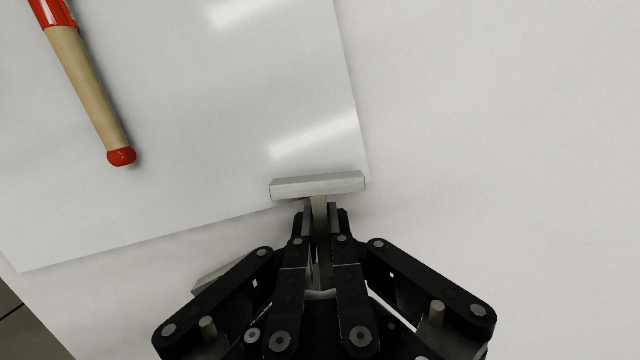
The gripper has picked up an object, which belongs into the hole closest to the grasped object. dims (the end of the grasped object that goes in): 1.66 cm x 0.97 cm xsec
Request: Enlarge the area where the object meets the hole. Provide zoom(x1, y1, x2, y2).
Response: zoom(250, 160, 400, 310)
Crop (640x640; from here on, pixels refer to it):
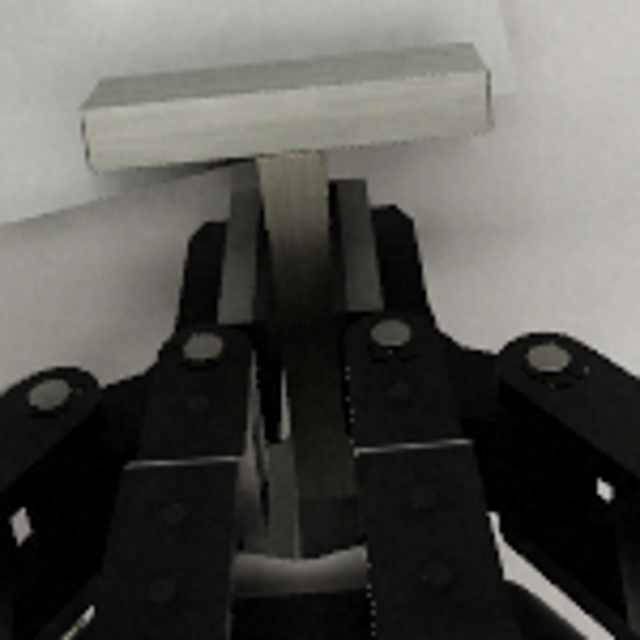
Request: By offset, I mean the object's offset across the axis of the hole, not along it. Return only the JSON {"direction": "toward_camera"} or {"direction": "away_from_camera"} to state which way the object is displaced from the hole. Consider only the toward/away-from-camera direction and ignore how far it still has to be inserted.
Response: {"direction": "away_from_camera"}
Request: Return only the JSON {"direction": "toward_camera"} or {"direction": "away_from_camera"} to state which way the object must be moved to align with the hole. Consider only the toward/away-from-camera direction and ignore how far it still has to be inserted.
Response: {"direction": "toward_camera"}
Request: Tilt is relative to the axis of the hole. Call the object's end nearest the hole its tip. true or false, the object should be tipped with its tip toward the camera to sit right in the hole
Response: false
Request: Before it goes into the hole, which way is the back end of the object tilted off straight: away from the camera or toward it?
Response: The back end is tilted 2.1° away from the camera.
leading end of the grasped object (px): (328, 468)
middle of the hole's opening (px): (329, 520)
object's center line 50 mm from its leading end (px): (297, 194)
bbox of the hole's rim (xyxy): [296, 484, 364, 560]
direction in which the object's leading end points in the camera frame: [0.10, 0.95, 0.28]
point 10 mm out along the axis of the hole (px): (327, 470)
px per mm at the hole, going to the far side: 4.1
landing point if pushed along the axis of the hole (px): (329, 504)
